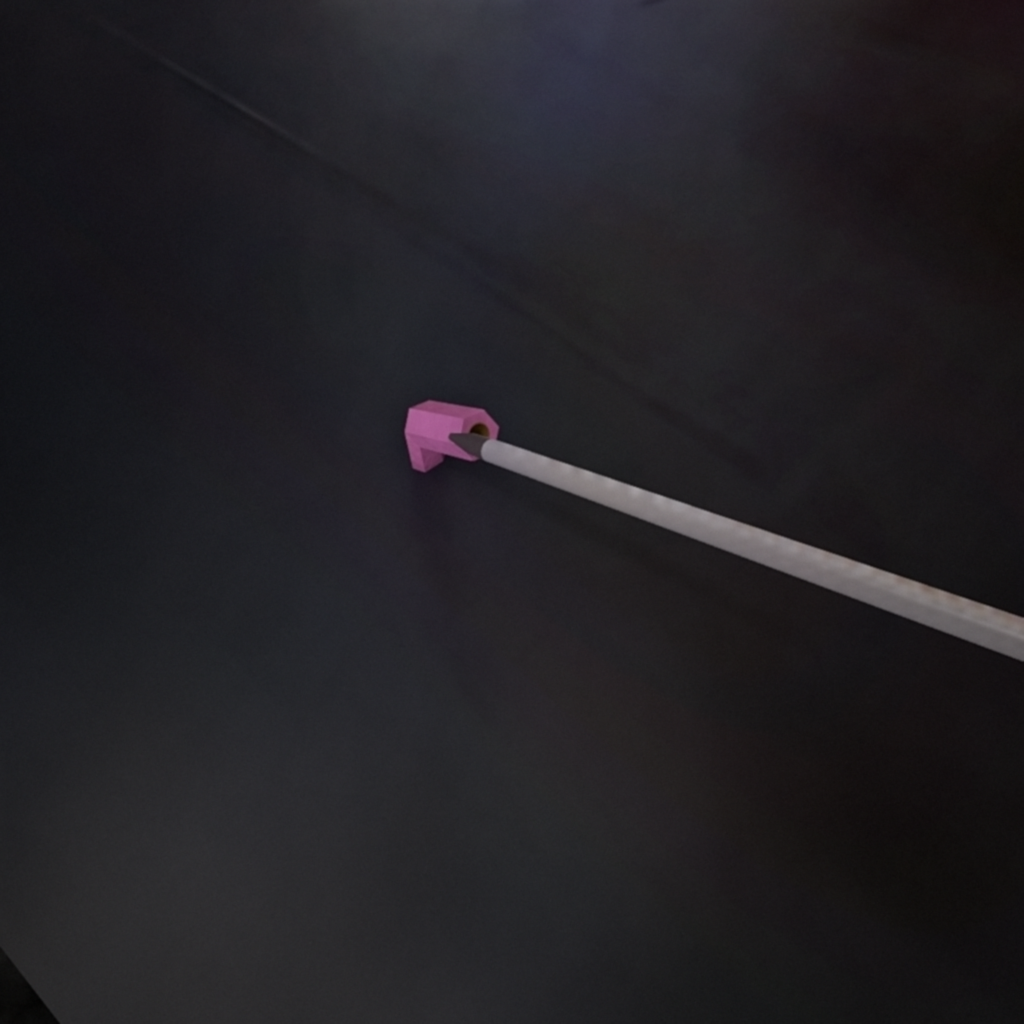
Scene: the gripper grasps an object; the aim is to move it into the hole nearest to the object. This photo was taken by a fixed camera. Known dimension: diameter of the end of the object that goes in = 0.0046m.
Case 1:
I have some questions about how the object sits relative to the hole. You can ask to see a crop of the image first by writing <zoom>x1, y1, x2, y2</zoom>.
<zoom>340, 330, 540, 530</zoom>
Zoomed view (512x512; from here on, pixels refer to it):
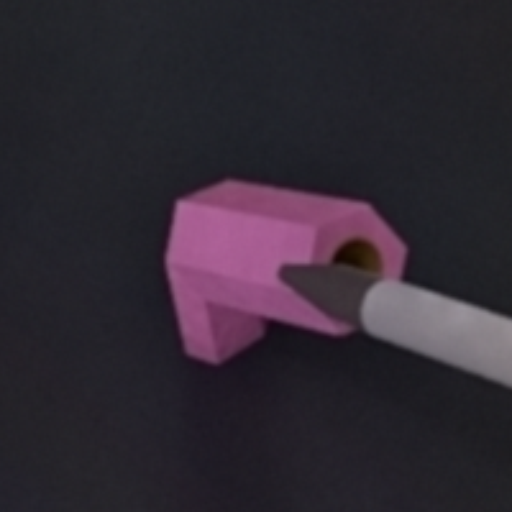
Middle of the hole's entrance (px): (355, 270)
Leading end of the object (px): (281, 271)
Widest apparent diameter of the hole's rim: 62 px
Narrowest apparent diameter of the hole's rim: 50 px
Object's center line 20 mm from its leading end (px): (438, 327)
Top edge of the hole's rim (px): (362, 240)
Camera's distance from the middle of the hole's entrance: 17.1 cm
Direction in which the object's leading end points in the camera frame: [-0.66, -0.28, 0.70]
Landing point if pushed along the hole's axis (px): (266, 268)
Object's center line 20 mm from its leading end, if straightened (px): (426, 304)
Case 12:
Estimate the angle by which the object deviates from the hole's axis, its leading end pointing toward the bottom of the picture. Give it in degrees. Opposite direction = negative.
-4
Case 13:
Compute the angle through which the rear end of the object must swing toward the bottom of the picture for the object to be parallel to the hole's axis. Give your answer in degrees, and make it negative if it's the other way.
-4
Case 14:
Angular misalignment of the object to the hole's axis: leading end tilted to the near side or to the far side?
Near side
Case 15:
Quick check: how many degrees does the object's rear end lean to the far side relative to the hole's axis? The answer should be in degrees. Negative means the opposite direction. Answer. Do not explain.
5
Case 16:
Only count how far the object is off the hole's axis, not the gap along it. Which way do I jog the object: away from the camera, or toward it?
away
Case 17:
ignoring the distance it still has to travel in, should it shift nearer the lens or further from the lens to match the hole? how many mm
further from the lens, 9.1 mm
